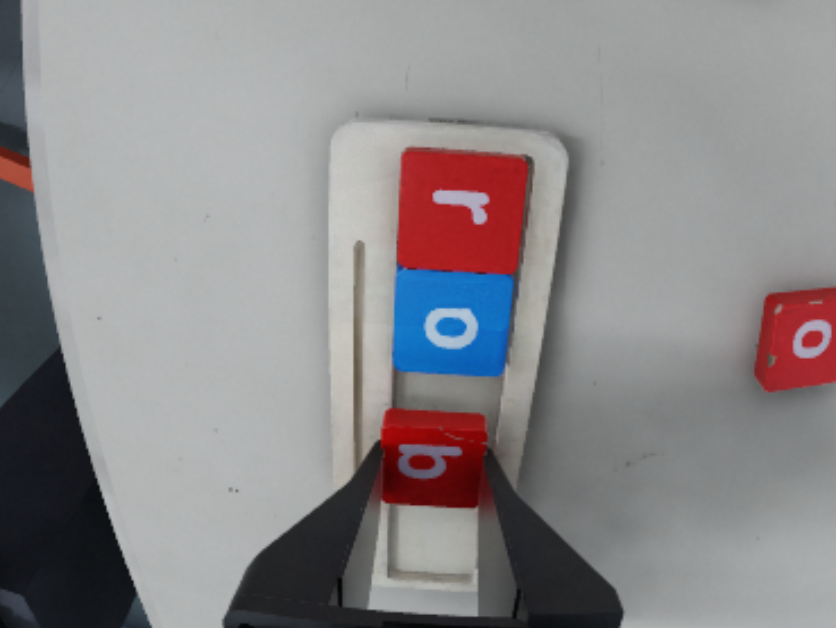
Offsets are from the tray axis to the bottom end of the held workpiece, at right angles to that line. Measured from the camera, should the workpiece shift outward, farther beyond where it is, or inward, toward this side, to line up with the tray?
Outward

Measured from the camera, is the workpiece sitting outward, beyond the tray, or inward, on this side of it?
Inward

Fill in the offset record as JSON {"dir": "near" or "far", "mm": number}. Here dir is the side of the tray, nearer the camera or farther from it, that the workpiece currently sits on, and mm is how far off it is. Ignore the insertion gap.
{"dir": "near", "mm": 17.0}

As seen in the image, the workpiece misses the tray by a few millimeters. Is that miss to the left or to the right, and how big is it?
To the left, 2.5 mm

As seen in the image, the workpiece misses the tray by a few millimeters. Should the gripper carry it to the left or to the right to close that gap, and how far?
To the right, 2.5 mm
